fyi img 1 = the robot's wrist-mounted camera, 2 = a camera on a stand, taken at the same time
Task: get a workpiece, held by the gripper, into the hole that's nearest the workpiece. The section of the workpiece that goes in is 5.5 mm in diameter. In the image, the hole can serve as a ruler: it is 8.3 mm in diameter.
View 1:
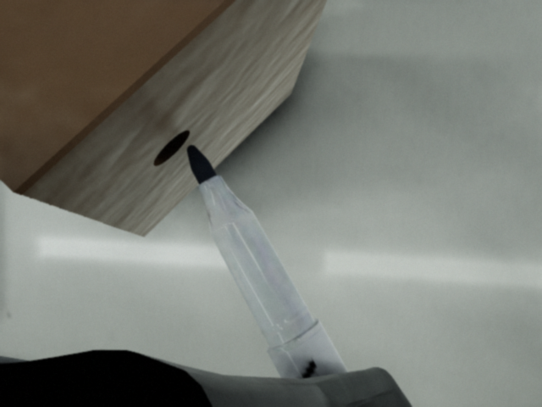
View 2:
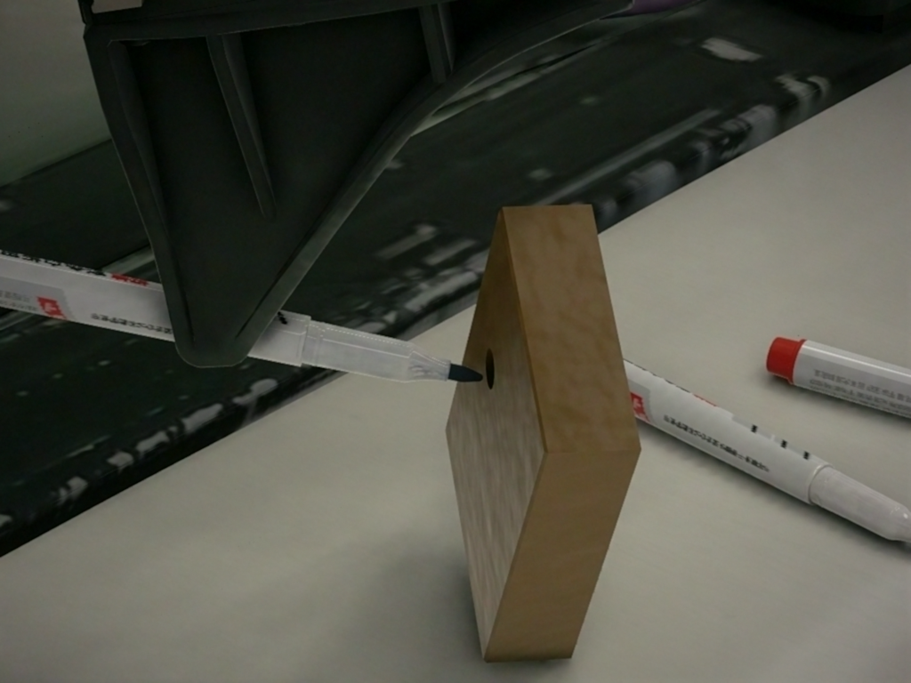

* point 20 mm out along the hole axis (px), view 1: (256, 231)
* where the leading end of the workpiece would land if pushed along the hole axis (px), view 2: (492, 377)
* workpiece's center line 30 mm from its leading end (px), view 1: (275, 302)
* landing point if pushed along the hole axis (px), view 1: (181, 138)
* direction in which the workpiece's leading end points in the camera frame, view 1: [-0.48, -0.87, 0.07]
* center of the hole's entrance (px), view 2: (490, 368)
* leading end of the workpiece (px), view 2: (483, 378)

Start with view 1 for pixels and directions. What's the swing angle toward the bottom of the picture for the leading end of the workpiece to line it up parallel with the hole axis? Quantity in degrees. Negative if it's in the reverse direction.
17
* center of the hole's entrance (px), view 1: (171, 148)
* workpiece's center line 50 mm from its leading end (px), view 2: (234, 326)

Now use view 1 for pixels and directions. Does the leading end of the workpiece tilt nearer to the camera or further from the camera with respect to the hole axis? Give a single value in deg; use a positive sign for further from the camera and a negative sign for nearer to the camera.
2

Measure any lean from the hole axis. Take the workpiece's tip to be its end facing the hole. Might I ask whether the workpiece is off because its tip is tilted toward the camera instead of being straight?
No
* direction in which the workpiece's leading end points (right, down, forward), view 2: [0.98, 0.20, 0.02]
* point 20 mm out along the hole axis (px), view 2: (390, 372)
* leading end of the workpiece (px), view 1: (189, 145)
